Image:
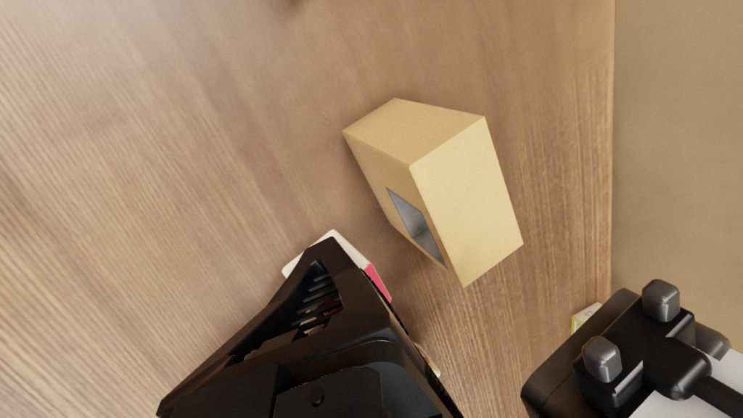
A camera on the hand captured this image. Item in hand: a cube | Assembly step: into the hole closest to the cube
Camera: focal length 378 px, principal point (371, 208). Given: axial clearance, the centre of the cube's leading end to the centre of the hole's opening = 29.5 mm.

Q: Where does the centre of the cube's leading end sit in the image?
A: (363, 263)

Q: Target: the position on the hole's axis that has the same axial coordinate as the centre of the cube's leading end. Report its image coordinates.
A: (363, 263)

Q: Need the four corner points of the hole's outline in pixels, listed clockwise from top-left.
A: (387, 189), (421, 213), (446, 266), (411, 237)

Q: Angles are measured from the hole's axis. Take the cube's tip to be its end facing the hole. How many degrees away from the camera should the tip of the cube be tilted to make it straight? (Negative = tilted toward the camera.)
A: -5°

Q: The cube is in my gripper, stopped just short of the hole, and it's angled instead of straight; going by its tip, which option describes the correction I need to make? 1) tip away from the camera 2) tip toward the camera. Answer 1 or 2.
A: 2

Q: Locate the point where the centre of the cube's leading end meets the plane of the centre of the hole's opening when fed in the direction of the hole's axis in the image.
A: (416, 227)

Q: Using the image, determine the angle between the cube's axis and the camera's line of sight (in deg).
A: 82

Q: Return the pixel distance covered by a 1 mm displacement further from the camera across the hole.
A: 0.5

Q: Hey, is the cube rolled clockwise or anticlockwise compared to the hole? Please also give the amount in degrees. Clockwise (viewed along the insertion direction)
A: 12° clockwise

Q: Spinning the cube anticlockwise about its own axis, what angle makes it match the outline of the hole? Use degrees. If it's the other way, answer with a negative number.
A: 12

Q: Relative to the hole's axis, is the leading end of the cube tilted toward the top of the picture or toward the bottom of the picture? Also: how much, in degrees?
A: 5° up

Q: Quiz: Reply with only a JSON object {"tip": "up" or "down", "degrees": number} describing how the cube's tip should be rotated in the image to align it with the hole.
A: {"tip": "down", "degrees": 5}

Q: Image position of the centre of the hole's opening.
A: (415, 226)
